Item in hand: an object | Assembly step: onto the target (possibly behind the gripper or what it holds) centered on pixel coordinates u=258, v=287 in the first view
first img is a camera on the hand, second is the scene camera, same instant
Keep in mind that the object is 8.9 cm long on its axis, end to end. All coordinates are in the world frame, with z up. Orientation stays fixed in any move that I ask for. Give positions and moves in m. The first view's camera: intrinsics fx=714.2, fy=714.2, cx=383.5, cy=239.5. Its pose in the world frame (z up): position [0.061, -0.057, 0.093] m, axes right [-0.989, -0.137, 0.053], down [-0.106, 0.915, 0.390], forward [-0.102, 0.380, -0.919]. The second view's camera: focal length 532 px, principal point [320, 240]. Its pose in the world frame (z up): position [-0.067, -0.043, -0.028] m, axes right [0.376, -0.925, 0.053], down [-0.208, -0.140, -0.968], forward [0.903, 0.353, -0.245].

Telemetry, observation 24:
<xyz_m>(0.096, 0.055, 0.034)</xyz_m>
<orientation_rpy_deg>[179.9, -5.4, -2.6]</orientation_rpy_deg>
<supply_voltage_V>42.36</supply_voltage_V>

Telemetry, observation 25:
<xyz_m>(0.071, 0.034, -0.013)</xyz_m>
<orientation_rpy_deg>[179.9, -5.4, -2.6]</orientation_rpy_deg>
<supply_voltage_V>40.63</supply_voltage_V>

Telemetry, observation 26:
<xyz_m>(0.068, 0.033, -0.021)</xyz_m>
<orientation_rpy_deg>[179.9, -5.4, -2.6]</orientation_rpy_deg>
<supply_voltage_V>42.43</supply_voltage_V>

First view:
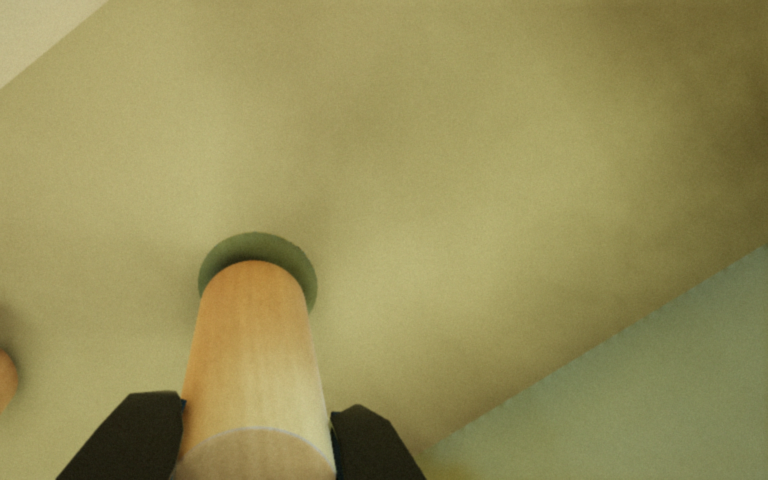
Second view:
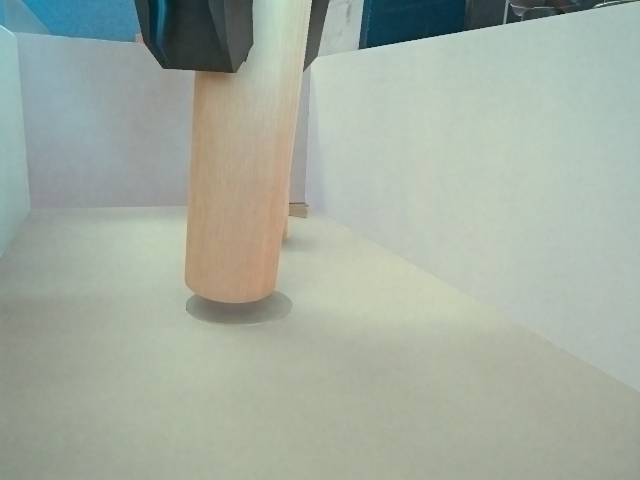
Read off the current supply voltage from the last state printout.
42.43 V
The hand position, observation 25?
(0.071, 0.034, -0.013)
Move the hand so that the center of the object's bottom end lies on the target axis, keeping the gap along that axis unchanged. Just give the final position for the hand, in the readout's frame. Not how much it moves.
(0.068, 0.029, -0.021)
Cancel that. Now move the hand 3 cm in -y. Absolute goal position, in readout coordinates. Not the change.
(0.068, 0.003, -0.021)
